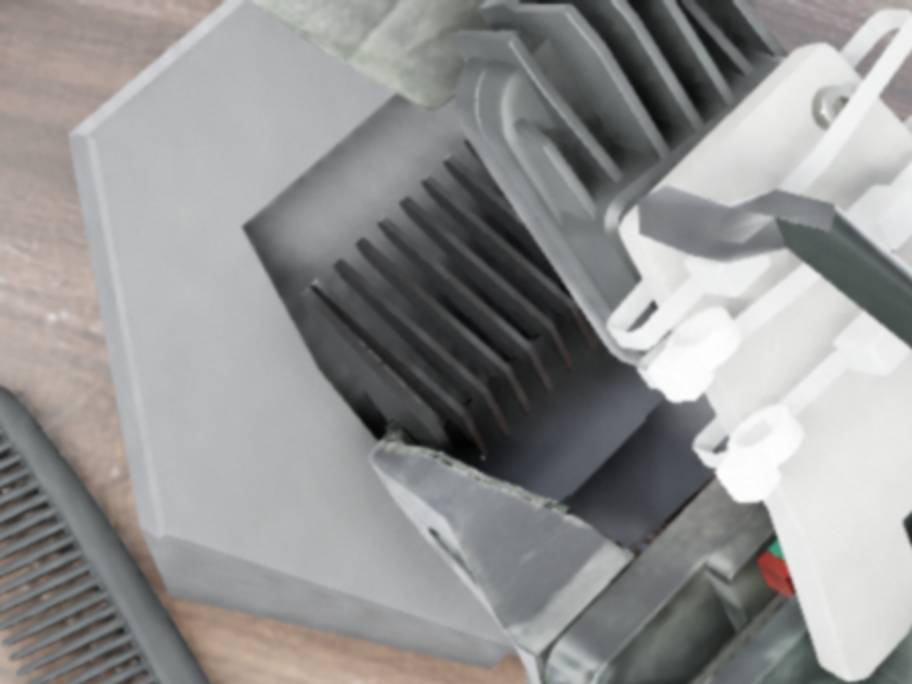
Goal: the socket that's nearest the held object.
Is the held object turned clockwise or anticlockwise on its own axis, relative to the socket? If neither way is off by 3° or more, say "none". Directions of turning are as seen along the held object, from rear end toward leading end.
none
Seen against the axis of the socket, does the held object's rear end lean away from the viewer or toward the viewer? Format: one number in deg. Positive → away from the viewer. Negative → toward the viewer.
2
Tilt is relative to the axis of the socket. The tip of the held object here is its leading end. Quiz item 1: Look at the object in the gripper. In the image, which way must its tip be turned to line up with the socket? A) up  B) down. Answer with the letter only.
A
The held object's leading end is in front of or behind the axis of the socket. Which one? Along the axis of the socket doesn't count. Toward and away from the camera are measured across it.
Behind
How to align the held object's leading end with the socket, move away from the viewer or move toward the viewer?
Toward
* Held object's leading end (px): x=492, y=337
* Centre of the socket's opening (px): x=458, y=275
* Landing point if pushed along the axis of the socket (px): x=482, y=335
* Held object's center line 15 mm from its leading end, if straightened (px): x=524, y=343
